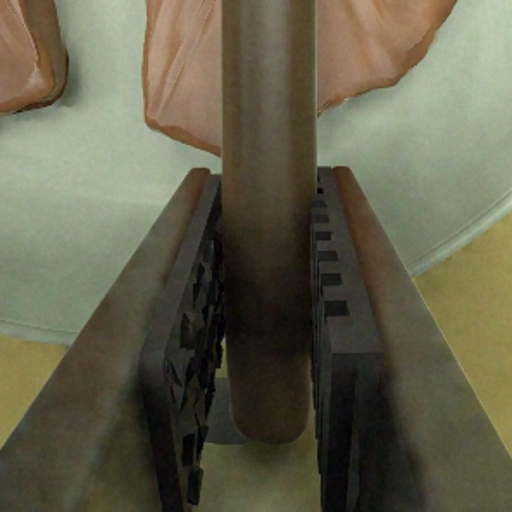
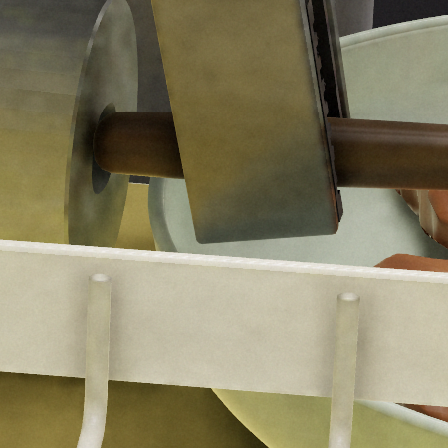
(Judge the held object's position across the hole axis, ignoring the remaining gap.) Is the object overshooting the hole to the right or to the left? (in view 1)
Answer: right
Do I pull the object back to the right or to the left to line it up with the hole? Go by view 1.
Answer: left
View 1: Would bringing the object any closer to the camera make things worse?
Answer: Yes
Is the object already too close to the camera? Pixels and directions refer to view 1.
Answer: Yes
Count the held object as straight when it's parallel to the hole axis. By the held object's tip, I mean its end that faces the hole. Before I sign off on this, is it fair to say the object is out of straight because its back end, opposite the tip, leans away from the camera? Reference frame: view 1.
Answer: No
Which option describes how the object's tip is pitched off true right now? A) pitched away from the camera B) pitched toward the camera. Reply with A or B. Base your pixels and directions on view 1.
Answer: A
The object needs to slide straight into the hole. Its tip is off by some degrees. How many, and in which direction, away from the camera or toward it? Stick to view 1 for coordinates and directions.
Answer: 4 degrees, away from the camera.
